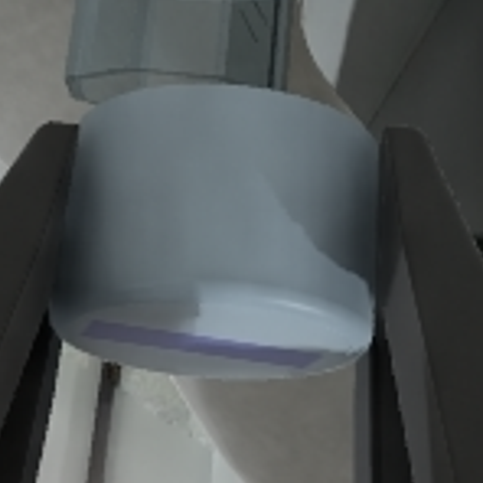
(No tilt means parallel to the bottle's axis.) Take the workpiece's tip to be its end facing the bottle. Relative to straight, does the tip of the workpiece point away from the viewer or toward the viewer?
away
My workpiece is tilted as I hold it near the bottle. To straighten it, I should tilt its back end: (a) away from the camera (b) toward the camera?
a
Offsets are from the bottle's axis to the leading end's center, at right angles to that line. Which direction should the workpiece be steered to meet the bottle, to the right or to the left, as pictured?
It should be steered to the left.
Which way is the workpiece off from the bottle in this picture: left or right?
right
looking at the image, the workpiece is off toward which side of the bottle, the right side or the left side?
the right side
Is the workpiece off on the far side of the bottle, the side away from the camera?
No
